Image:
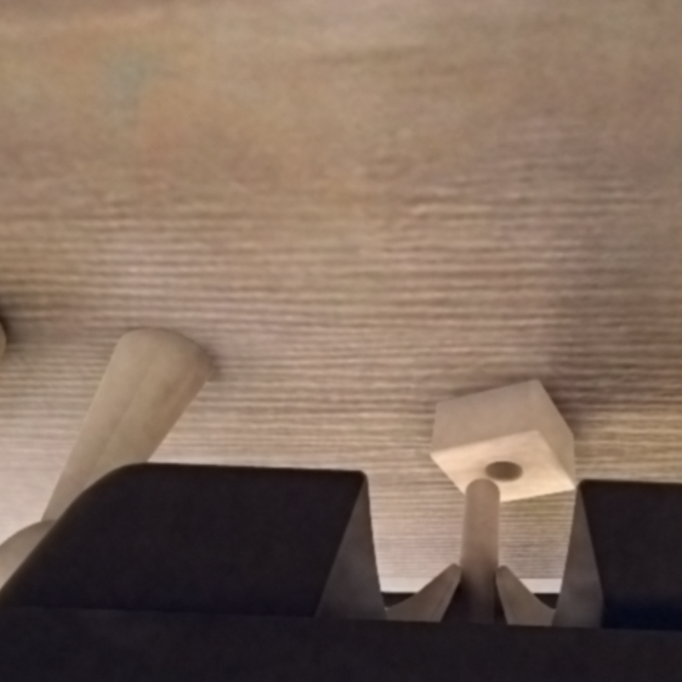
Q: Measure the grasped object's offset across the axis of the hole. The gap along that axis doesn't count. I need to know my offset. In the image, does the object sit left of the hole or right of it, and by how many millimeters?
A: Left of it, 5.3 mm

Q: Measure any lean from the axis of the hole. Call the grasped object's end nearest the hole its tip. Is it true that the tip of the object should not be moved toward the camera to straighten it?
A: No
